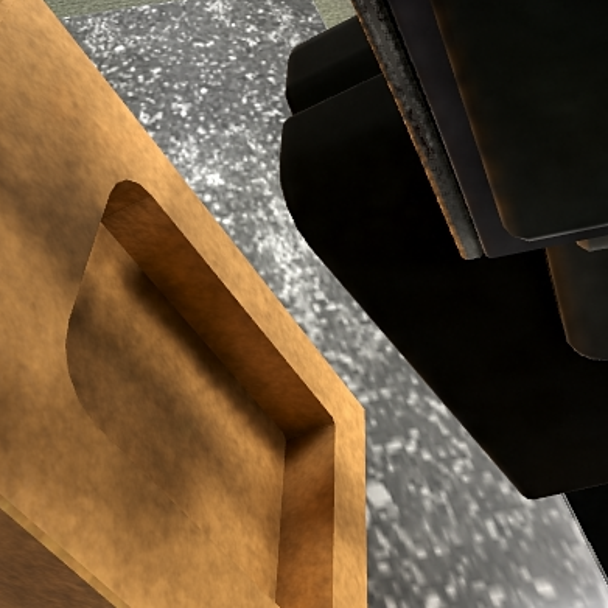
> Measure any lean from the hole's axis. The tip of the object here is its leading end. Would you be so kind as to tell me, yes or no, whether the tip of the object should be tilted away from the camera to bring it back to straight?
No

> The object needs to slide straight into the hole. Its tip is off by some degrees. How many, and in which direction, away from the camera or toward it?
2 degrees, away from the camera.

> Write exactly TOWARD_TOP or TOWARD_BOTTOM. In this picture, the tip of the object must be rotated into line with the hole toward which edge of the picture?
TOWARD_TOP

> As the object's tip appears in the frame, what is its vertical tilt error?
Tip tilted down

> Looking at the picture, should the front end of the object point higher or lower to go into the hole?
higher

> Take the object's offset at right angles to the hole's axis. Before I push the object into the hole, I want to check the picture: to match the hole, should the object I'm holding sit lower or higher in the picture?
lower

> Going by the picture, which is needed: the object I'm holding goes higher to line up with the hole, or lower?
lower

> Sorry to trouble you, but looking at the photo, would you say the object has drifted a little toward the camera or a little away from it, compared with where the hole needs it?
away

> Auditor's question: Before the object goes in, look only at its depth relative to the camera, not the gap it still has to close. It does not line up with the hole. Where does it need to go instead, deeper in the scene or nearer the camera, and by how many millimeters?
Nearer the camera, 11.3 mm

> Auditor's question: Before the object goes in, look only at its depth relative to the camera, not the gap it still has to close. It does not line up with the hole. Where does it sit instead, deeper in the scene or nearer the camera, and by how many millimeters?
Deeper in the scene, 11.3 mm
